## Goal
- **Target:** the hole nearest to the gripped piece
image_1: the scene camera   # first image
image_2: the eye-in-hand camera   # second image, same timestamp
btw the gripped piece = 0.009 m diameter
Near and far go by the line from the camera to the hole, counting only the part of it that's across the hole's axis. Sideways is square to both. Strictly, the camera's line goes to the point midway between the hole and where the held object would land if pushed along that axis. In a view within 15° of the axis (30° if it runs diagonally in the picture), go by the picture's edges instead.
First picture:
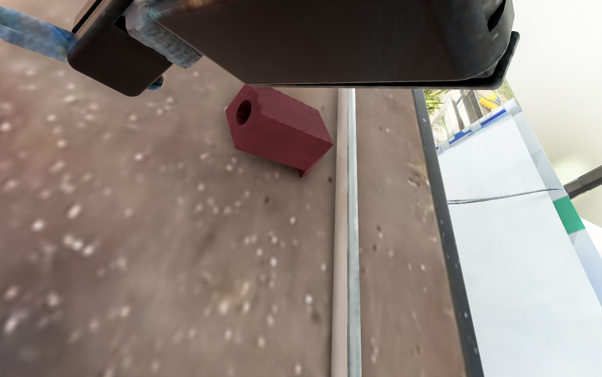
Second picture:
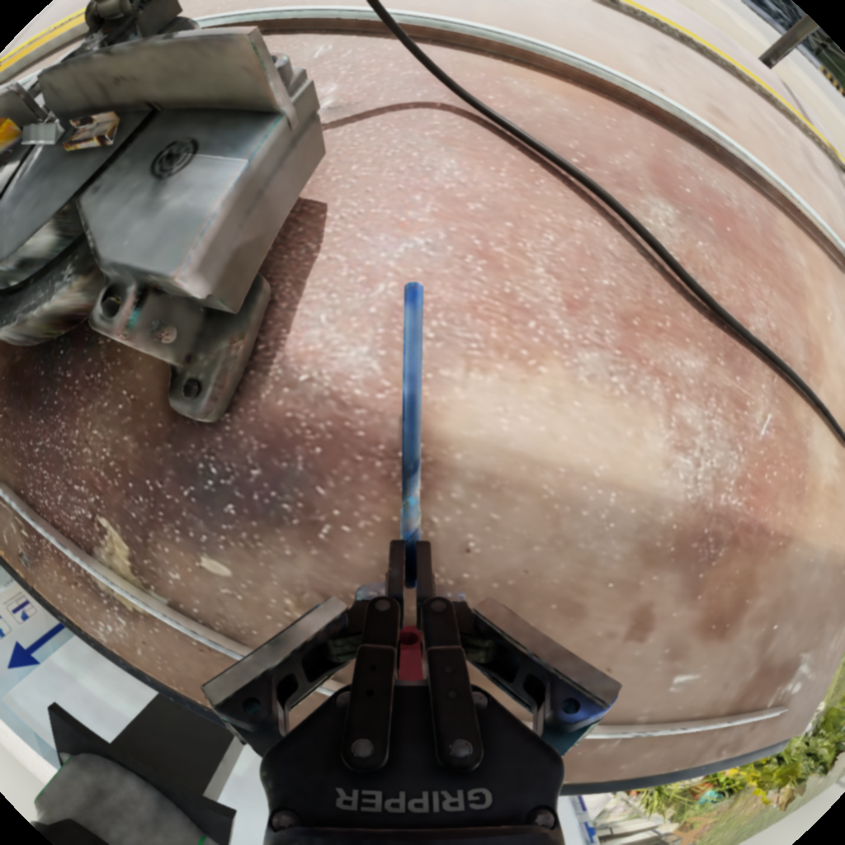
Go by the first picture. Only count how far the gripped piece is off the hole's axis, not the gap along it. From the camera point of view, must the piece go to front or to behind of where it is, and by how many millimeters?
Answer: To front, 1.7 mm
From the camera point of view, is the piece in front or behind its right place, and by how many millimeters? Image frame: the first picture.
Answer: Behind, 1.7 mm
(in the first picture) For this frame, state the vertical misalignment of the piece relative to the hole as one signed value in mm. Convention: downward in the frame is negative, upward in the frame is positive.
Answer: -1.0 mm
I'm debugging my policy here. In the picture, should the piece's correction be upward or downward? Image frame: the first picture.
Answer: Upward
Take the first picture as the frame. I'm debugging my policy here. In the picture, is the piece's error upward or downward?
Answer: Downward
